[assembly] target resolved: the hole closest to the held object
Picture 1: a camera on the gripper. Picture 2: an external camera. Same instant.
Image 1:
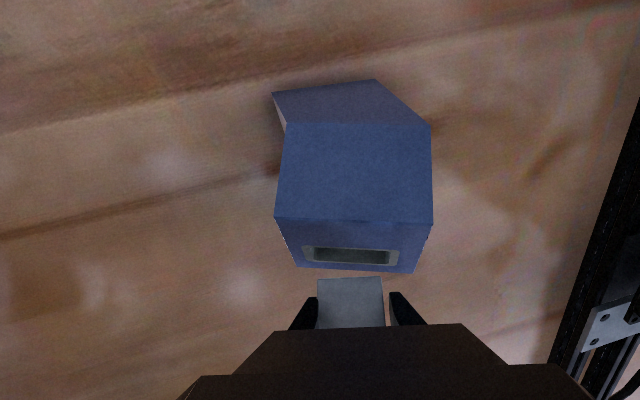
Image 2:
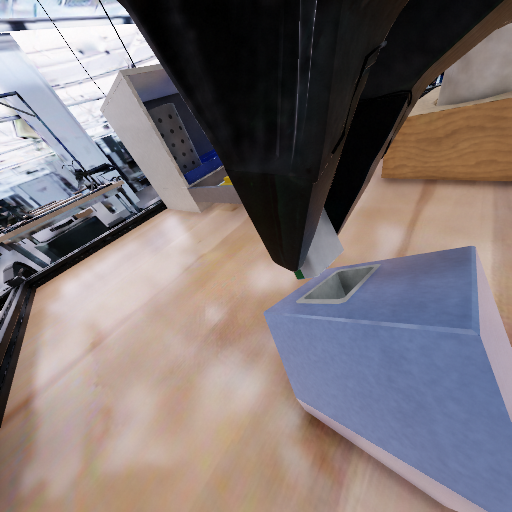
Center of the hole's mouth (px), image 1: [350, 256]
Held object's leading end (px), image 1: [348, 279]
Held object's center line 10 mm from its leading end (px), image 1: [350, 305]
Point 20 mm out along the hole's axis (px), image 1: [347, 307]
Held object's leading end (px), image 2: [322, 265]
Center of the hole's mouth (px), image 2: [339, 282]
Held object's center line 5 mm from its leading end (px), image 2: [316, 254]
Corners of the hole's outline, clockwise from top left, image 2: [302, 299], [337, 271], [375, 266], [342, 299]
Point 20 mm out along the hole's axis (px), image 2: [322, 235]
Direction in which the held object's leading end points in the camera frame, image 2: [0.46, 0.89, 0.07]
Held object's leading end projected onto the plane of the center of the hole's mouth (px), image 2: [328, 283]
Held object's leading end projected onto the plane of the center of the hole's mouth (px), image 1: [350, 260]
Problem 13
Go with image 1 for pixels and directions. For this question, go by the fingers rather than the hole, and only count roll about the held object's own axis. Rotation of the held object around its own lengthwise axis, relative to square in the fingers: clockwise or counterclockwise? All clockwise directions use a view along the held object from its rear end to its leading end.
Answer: Counterclockwise
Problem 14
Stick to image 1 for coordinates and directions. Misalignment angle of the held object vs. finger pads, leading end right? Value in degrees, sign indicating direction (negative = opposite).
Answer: 0
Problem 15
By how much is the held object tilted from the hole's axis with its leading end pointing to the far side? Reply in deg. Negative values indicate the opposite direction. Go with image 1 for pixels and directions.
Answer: -1
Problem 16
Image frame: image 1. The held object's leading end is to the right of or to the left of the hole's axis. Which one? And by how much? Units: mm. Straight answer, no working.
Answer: 0.0 mm
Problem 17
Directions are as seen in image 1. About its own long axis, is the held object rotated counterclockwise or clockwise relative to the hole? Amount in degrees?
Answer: 0°
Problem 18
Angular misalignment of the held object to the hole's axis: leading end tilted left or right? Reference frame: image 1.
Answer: Left
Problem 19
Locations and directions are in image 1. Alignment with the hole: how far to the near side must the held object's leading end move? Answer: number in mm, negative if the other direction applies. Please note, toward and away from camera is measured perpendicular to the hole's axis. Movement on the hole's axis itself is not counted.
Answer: +5.1
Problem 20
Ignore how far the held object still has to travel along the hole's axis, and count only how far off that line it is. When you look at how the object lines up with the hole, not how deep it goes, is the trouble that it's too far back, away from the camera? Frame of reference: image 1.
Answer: Yes
